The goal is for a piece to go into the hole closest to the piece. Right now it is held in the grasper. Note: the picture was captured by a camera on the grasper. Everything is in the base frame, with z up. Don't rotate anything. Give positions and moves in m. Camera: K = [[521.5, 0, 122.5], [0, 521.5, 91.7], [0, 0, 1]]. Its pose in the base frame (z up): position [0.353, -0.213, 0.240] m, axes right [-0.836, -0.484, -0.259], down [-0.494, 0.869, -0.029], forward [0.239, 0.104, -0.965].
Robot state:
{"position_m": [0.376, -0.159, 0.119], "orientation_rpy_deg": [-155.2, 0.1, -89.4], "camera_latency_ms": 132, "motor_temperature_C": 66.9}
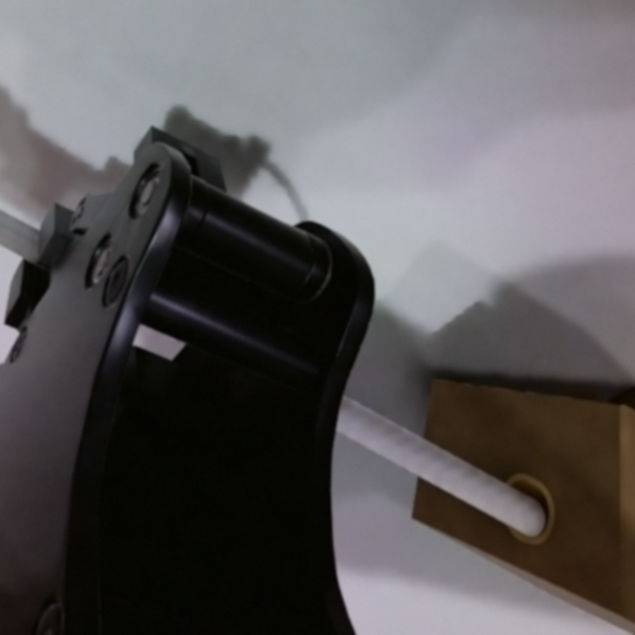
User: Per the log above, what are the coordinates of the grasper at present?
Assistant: [0.376, -0.159, 0.119]
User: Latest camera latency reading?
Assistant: 132 ms
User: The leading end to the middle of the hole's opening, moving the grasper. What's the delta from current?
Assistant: [0.000, -0.001, -0.002]
